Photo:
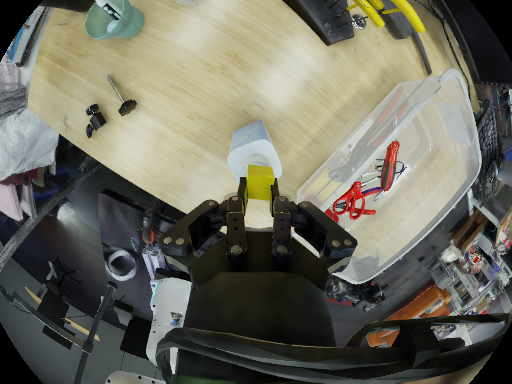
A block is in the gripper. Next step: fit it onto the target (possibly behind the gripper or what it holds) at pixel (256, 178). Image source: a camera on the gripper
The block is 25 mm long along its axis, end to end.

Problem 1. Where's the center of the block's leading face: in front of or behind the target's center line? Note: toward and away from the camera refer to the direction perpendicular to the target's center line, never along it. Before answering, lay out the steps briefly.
Leading end at [258, 176], target at [256, 178]
Gap along the axis ≈ 3.0 mm
Pushed straight on, it lands at [258, 175]
Its miss has a component of 3.1 px toward the viewer
Scale that way ≈ 0.83 px/mm
Offset = 3.1 / 0.83 = 3.7 mm
=> In front
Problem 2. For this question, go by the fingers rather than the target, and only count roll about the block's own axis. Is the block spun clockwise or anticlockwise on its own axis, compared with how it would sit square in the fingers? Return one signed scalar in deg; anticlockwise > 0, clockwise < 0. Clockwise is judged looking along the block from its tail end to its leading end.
-8
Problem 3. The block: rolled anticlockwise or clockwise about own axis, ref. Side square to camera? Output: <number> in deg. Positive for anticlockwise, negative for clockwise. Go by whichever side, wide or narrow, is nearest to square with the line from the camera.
-14
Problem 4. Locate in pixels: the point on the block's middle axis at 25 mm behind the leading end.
[259, 188]
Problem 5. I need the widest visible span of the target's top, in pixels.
36 px
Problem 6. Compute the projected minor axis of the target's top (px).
32 px
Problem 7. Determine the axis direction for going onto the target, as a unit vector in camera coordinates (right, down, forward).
[-0.04, -0.53, 0.85]
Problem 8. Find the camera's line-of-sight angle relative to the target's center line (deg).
28 deg
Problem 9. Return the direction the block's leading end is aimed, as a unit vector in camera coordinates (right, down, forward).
[-0.03, -0.52, 0.85]
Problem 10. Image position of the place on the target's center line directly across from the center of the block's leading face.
[256, 179]
